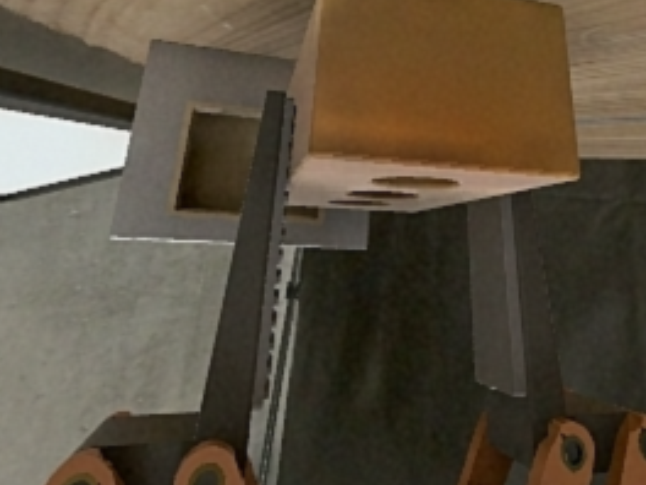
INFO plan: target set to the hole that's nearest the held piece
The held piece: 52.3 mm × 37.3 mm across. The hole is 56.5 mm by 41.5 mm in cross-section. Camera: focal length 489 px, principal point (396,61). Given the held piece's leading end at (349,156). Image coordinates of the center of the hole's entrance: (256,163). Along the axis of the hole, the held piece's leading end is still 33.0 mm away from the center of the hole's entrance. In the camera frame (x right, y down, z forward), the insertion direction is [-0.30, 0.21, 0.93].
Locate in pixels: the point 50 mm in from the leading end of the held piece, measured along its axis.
(384,127)
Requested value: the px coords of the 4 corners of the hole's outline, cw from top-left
(193,105), (328,121), (317,219), (173,210)
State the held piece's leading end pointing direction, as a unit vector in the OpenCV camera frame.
[-0.29, 0.34, 0.90]
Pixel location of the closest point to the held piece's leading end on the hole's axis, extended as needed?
(259,161)
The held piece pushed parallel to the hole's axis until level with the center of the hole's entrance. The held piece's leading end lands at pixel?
(333,159)
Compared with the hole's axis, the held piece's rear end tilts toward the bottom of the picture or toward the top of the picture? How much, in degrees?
up, 7°
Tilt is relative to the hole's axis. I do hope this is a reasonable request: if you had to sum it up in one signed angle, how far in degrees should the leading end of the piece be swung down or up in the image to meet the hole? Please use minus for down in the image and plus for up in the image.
+7°
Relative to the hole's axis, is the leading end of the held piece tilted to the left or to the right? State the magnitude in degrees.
0°
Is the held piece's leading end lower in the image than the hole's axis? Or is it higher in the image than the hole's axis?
higher
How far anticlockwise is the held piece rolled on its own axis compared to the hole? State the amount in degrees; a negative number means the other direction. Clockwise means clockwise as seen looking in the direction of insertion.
1
